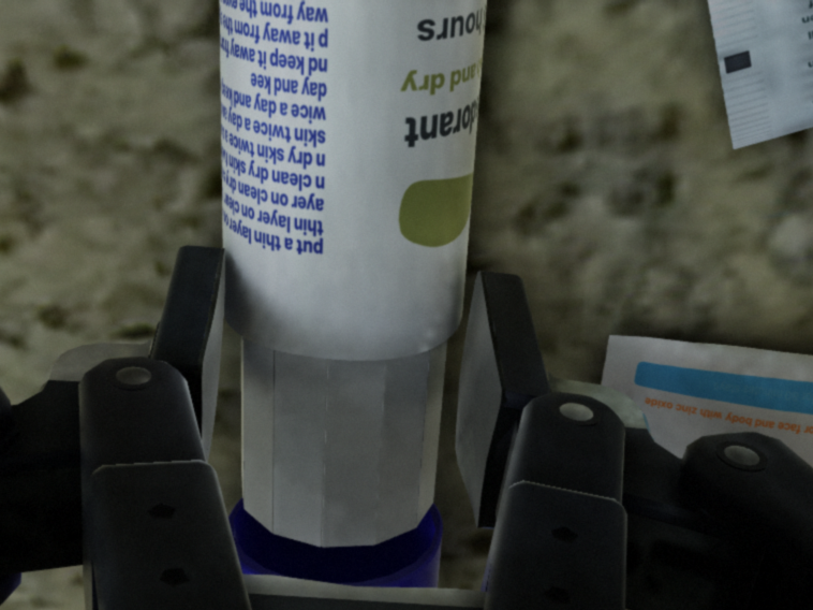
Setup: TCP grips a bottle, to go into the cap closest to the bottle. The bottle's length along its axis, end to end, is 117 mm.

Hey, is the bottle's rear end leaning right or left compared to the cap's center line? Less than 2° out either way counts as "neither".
neither

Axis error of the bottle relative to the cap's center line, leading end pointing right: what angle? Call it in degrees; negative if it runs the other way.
-0.6

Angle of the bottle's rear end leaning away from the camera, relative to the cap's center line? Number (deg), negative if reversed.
-0.7

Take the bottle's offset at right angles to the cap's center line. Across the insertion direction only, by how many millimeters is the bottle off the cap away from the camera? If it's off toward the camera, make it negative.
+2.1 mm

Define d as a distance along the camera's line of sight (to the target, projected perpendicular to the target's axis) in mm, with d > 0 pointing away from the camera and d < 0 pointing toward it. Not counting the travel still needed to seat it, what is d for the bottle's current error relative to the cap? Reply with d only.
2.1
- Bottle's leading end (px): (336, 492)
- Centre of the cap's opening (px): (334, 524)
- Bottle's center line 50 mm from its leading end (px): (346, 207)
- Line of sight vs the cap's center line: 56.6°
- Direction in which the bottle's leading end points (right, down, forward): [-0.04, 0.88, 0.48]
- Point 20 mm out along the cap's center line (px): (336, 420)
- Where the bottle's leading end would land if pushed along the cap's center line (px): (336, 517)
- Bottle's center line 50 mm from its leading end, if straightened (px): (343, 206)
